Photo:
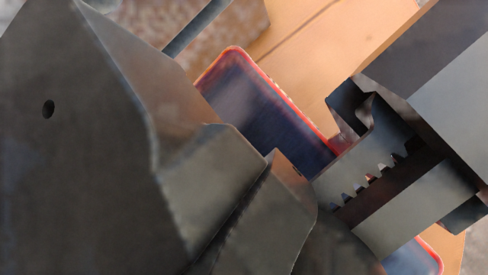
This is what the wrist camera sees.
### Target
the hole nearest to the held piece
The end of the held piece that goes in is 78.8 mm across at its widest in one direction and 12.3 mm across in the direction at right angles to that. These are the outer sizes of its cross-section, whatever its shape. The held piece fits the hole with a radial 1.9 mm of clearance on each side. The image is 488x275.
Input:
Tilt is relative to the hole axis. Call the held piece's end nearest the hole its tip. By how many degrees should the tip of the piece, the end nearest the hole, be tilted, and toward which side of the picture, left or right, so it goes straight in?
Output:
3° to the right

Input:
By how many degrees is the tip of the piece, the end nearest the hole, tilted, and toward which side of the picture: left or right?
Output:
3° to the left

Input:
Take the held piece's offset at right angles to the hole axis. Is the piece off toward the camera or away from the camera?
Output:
away from the camera

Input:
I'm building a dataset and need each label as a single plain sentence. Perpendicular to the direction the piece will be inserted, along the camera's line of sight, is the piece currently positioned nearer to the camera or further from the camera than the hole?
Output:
It is positioned further from the camera.

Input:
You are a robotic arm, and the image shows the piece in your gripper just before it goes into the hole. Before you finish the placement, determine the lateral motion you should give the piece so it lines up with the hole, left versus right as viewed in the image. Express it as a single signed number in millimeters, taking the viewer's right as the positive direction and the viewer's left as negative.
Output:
+9 mm

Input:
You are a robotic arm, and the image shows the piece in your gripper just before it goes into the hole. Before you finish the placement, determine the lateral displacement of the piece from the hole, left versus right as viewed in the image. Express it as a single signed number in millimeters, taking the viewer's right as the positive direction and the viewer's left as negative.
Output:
-9 mm

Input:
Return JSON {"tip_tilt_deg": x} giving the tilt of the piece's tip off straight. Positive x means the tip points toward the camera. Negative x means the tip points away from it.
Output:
{"tip_tilt_deg": -3}

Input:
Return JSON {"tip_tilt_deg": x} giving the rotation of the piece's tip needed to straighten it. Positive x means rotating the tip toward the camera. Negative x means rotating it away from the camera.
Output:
{"tip_tilt_deg": 3}
